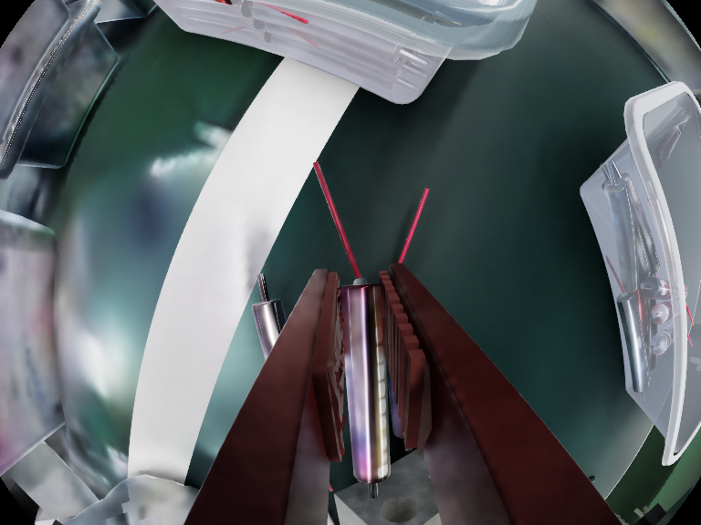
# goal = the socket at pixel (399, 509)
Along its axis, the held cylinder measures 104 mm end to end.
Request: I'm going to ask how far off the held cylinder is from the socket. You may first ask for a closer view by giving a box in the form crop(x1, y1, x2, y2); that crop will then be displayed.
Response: crop(300, 375, 450, 525)
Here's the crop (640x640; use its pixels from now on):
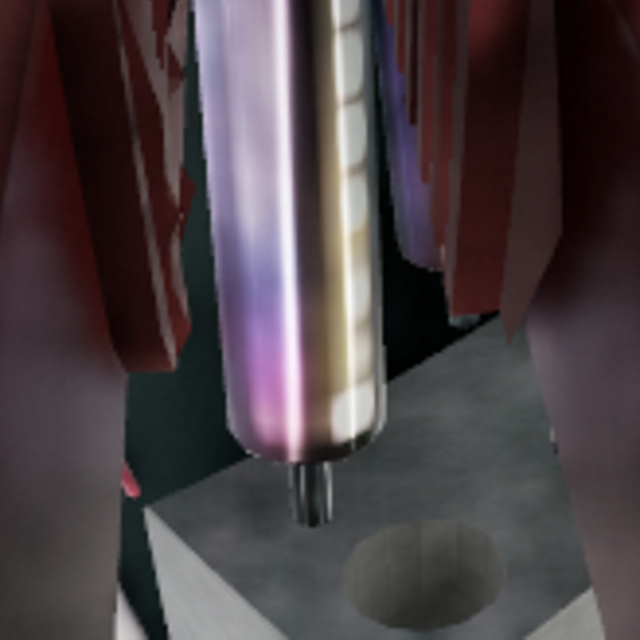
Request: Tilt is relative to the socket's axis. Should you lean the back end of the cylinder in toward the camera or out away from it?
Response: toward
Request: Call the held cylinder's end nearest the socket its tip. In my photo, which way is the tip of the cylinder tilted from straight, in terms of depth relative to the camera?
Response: Toward the camera
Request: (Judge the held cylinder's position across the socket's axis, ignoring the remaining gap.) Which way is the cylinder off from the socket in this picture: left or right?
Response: left
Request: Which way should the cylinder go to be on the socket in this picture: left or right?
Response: right
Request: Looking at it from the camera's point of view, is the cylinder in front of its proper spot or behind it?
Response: behind
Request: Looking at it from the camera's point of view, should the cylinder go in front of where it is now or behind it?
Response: front
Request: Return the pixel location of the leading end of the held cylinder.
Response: (312, 518)
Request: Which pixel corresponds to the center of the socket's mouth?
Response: (424, 573)
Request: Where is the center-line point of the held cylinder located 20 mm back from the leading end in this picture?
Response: (300, 323)
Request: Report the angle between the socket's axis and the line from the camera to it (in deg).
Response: 39.8
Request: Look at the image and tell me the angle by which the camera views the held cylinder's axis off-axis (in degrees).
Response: 46.9
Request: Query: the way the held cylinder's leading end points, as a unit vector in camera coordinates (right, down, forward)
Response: [0.07, 0.99, -0.08]
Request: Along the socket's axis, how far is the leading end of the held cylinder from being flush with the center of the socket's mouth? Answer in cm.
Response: 0.55 cm
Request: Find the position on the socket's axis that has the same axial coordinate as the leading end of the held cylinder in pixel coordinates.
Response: (423, 531)
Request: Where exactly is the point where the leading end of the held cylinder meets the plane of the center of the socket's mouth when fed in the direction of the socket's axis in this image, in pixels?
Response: (316, 559)
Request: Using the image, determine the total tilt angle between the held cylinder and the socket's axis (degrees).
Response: 4.3
